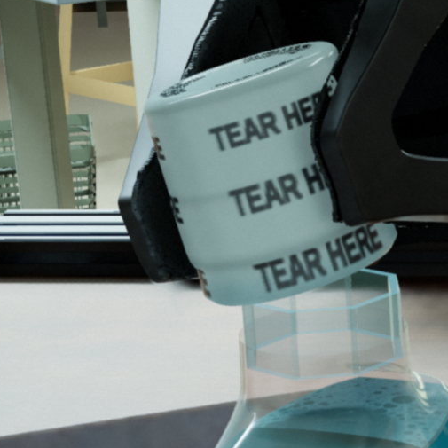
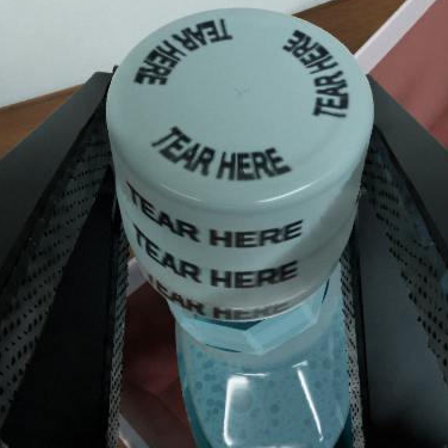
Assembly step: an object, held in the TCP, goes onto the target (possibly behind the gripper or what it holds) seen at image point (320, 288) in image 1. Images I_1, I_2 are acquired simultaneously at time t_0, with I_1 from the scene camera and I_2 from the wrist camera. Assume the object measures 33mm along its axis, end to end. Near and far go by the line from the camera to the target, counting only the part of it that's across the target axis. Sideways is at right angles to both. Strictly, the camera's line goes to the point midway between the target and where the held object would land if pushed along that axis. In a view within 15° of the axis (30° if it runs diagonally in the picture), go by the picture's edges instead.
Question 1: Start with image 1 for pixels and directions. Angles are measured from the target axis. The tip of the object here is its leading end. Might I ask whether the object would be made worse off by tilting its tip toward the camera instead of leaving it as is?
Yes
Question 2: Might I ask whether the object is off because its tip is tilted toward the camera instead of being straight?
Yes
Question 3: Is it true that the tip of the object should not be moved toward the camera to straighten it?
Yes
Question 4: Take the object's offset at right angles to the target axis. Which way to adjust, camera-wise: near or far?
Far.
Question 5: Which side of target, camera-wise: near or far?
Near.
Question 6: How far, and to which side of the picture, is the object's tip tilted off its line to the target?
14° to the right
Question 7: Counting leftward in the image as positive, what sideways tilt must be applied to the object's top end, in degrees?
-14°
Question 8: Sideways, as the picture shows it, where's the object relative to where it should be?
Too far left
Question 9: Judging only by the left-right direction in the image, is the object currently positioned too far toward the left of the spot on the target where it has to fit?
Yes
